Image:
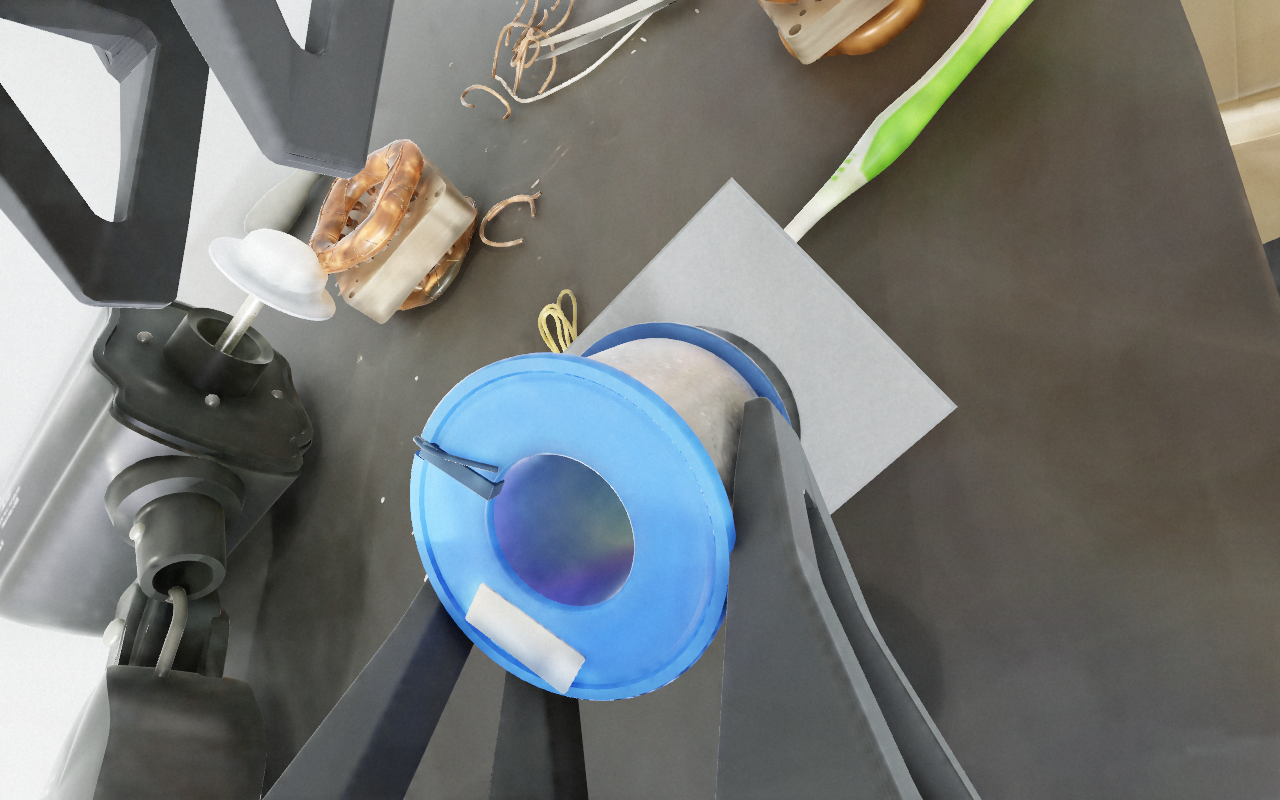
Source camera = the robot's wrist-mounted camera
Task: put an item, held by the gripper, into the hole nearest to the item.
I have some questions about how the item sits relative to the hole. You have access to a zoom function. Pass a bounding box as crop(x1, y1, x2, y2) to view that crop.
crop(490, 230, 950, 690)
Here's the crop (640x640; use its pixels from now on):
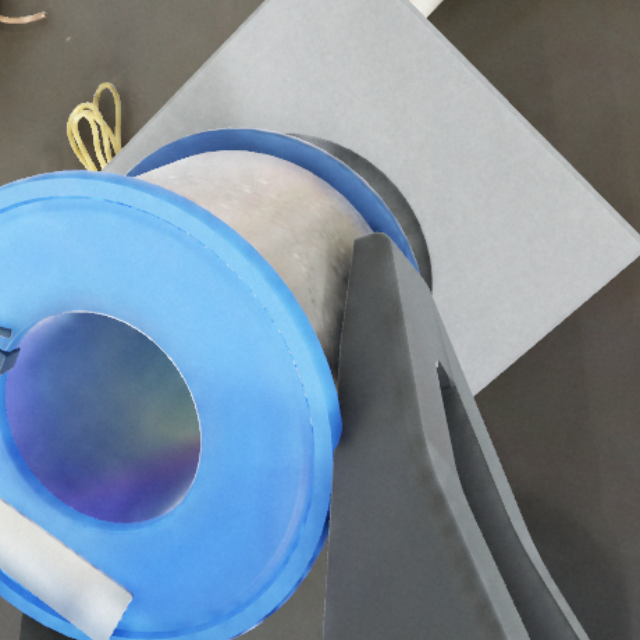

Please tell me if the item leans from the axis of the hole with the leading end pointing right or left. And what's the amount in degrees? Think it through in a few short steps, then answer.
Leading end at [247, 306]
30 mm back along its center line: [145, 384]
If it were straight, that would be at [185, 353]
The difference has a component of 41.8 px left
At about 9.13 px/mm, that's 41.8 / 9.13 = 4.6 mm
Its back end leans asin(4.6 / 30) = 9° that way, so its leading end points right
Final answer: 9° right

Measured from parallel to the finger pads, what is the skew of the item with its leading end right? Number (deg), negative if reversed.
1

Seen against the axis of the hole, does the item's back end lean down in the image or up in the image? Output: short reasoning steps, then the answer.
Leading end at [247, 306]
30 mm back along its center line: [145, 384]
If it were straight, that would be at [185, 353]
The difference has a component of 35.0 px down in the image
At about 9.34 px/mm, that's 35.0 / 9.34 = 3.7 mm
Its back end leans asin(3.7 / 30) = 7° that way, so its leading end points up in the image
Final answer: Down

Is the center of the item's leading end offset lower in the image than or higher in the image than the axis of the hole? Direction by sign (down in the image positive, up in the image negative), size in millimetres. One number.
-2.2

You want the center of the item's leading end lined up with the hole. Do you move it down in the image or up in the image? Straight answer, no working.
Down
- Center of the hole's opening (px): [281, 281]
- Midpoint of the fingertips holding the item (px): [206, 306]
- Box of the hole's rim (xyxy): [140, 133, 432, 426]
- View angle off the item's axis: 27°
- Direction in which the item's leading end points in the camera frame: [0.39, -0.22, 0.89]
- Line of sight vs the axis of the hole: 14°

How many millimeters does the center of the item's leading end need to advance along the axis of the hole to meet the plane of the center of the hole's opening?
Hard to tell when looking along the axis: about 27 to 46 mm. A side view would settle it.
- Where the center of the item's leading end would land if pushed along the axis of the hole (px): [297, 268]
